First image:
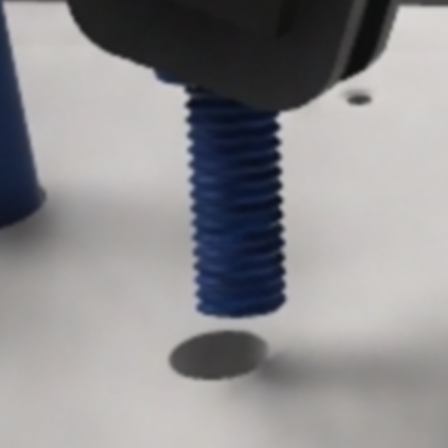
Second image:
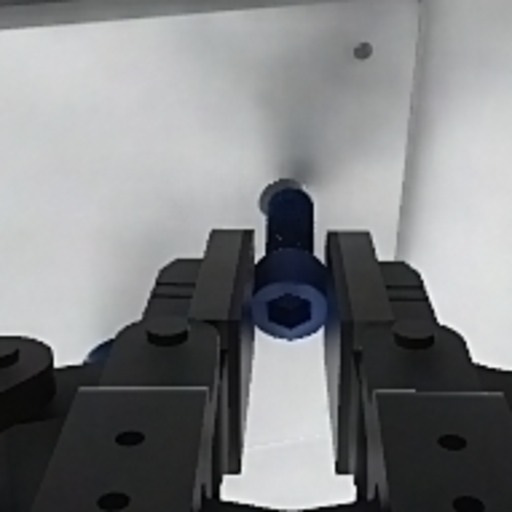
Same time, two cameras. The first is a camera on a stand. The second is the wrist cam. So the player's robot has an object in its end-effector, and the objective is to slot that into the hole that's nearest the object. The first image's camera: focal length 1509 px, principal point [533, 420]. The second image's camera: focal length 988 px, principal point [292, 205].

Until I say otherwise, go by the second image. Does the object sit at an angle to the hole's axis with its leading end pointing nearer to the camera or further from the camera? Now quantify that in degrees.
Further, 5 degrees
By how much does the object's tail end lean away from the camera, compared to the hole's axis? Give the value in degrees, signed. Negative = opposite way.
-5
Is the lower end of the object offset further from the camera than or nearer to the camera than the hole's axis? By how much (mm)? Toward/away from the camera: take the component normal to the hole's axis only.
Nearer, 2.5 mm
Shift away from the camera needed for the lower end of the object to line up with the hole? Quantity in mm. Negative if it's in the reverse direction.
2.5
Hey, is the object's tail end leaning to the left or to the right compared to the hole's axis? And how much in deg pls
Left, 12 degrees
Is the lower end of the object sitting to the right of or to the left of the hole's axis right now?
Right
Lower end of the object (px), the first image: [241, 306]
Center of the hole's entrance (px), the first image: [219, 353]
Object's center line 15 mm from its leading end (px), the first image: [234, 140]
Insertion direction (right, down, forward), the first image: [0.01, 0.85, 0.53]
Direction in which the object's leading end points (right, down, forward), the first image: [-0.02, 0.94, 0.33]
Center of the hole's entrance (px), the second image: [283, 199]
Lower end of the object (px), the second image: [290, 204]
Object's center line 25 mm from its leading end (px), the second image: [289, 297]
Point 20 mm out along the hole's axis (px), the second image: [308, 269]
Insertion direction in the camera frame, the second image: [-0.22, -0.60, 0.77]
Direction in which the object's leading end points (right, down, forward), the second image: [0.00, -0.60, 0.80]
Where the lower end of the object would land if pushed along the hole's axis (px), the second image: [284, 188]
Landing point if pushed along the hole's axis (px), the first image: [247, 355]
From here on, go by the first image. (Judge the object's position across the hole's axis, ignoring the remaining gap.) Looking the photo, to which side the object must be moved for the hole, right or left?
Left
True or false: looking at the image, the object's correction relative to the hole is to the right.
False
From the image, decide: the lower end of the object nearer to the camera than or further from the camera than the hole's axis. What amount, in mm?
Nearer, 1.0 mm
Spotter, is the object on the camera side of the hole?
Yes
